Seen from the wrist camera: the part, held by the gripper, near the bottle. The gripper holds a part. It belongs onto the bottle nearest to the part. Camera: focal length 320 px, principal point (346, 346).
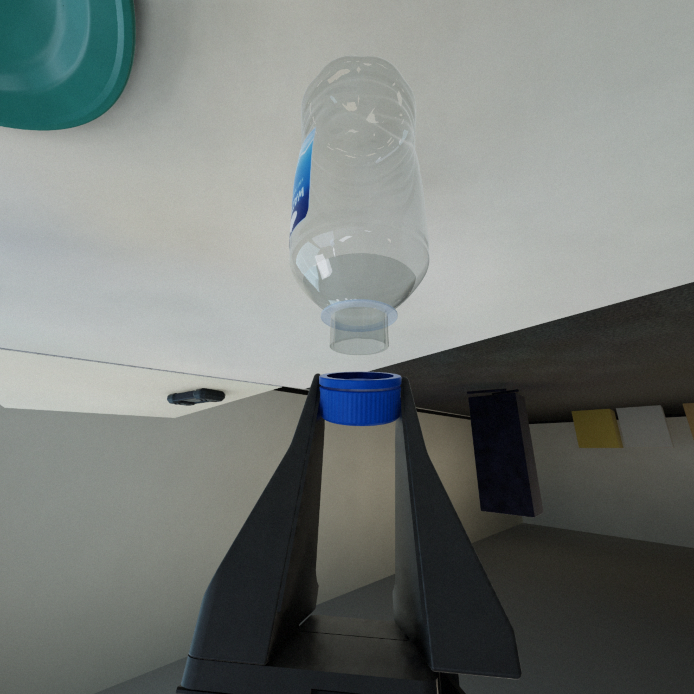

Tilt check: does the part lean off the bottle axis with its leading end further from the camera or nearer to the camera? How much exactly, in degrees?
nearer, 19°
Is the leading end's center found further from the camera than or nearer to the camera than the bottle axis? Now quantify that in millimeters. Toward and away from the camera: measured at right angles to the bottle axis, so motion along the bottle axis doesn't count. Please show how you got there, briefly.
Leading end at (360, 375), bottle at (359, 346)
Gap along the axis ≈ 13.6 mm
Pushed straight on, it lands at (359, 340)
Its miss has a component of 6.3 px nearer to the camera
Scale that way ≈ 0.81 px/mm
Offset = 6.3 / 0.81 = 7.8 mm
Answer: nearer, 7.8 mm
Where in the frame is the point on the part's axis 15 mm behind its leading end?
(360, 415)
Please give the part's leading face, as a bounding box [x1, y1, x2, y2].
[319, 371, 401, 380]
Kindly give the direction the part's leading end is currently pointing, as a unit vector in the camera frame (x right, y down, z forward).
[0.00, -1.00, -0.02]
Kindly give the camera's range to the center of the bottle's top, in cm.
13.0 cm
